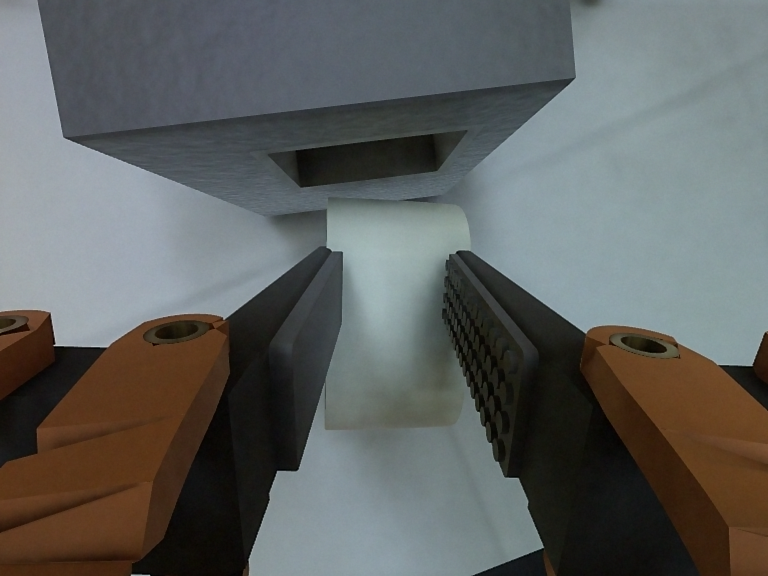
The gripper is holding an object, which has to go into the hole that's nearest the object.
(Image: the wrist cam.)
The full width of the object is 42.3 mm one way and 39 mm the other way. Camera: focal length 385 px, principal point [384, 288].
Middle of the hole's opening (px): [368, 164]
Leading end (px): [391, 201]
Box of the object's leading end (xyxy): [326, 194, 458, 206]
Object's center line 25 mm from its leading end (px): [389, 276]
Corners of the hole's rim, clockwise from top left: [265, 153], [469, 129], [437, 171], [300, 188]
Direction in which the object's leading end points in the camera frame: [0.03, -1.00, -0.09]
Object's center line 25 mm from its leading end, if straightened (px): [400, 276]
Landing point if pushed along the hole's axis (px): [389, 180]
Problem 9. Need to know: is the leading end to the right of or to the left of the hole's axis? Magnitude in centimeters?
0.5 cm right
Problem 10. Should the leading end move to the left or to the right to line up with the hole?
Left
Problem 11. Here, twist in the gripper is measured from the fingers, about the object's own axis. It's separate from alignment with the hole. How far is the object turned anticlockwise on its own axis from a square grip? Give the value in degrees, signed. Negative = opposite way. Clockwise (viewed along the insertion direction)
-9
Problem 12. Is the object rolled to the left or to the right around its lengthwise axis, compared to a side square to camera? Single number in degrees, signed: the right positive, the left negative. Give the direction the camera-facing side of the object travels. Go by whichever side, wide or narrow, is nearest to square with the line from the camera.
10
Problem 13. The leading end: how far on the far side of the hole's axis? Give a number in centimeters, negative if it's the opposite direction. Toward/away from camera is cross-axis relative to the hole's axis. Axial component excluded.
2.5
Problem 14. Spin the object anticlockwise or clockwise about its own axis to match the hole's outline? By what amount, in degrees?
7 deg anticlockwise
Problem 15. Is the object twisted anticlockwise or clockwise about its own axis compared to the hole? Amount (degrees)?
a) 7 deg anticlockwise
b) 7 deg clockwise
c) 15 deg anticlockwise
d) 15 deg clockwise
b
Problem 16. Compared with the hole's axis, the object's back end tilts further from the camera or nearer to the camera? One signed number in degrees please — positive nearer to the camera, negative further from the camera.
0
